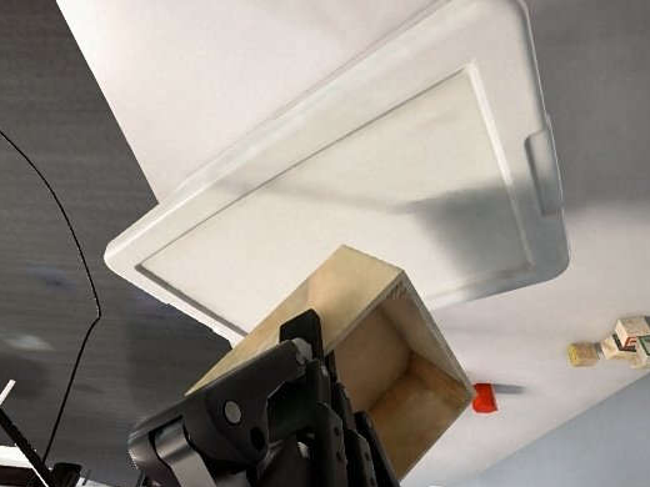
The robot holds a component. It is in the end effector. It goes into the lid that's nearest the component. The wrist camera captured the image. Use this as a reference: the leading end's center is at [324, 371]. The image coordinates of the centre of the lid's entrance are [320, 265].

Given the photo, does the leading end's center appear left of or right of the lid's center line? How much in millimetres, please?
right, 12.3 mm

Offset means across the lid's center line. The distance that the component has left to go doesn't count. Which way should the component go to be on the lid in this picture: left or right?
left

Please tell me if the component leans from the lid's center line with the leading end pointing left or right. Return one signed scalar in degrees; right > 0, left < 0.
-30

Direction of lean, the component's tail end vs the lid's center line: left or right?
right

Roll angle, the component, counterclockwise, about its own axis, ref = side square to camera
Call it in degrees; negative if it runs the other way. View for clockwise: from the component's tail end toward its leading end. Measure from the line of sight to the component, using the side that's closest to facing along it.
3

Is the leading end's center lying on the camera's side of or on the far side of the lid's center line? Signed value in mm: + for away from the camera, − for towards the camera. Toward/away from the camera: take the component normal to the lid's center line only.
22.6

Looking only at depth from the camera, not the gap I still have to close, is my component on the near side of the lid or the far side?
It's on the far side.

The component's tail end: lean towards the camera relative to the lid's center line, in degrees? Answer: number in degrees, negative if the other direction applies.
35

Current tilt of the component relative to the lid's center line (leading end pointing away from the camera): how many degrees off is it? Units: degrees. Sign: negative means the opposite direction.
35

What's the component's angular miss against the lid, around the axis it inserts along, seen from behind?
4 degrees clockwise
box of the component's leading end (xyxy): [184, 243, 420, 472]
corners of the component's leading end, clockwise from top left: [184, 394], [342, 243], [420, 355], [309, 472]
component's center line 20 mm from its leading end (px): [337, 386]
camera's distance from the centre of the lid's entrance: 27.9 cm
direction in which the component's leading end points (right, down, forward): [-0.48, -0.34, 0.81]
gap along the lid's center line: 79.8 mm
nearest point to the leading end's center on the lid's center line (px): [308, 354]
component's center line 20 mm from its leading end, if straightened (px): [321, 398]
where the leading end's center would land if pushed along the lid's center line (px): [333, 284]
